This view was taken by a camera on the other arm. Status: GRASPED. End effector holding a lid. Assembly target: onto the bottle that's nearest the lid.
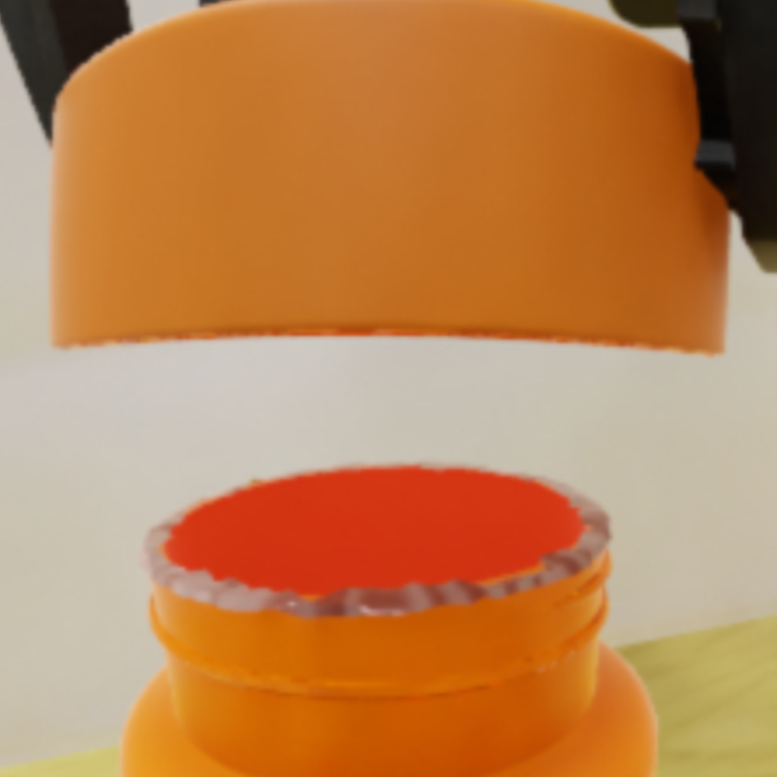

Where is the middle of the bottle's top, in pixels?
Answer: (377, 512)

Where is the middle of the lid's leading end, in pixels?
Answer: (387, 335)

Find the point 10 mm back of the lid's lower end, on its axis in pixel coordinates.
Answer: (390, 209)

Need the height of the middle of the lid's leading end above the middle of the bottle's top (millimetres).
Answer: 15.3

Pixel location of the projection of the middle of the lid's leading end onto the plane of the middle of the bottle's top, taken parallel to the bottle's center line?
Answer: (396, 522)

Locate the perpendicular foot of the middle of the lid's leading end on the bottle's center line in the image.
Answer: (367, 333)

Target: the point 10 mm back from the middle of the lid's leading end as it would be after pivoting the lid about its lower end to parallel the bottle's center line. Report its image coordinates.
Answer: (382, 208)

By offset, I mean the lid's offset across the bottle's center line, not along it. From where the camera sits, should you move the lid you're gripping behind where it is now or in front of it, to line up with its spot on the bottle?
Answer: Behind

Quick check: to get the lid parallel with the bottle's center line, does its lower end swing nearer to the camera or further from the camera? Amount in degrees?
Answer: 4° further

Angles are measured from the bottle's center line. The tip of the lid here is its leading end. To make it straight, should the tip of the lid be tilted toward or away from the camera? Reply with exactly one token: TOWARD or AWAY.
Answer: AWAY

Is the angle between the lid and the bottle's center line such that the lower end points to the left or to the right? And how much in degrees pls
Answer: 3° left
